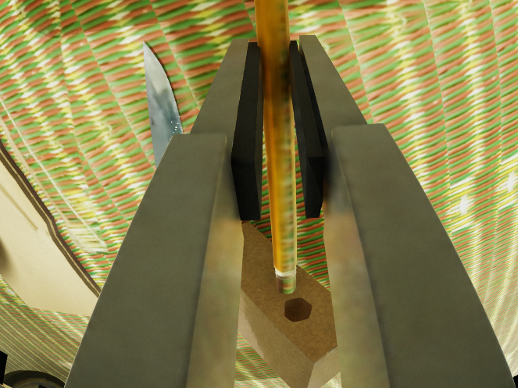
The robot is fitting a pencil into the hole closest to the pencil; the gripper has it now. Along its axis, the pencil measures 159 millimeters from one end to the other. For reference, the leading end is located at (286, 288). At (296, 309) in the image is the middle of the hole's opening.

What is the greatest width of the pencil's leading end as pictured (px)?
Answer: 19
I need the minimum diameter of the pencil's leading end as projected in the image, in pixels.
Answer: 14
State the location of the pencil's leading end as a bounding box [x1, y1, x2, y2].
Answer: [277, 281, 295, 295]
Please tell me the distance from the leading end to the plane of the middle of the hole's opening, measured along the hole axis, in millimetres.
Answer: 23.3
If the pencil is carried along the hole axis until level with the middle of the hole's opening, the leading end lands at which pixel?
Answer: (284, 319)
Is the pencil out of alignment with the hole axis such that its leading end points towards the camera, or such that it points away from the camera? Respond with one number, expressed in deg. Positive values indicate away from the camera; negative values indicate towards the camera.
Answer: -1
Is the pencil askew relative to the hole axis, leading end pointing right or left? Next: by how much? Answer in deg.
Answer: 3° right
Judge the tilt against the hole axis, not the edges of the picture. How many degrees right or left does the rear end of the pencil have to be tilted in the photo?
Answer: 3° right.
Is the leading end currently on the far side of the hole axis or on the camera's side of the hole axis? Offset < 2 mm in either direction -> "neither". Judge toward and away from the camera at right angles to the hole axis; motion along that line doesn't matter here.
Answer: camera's side
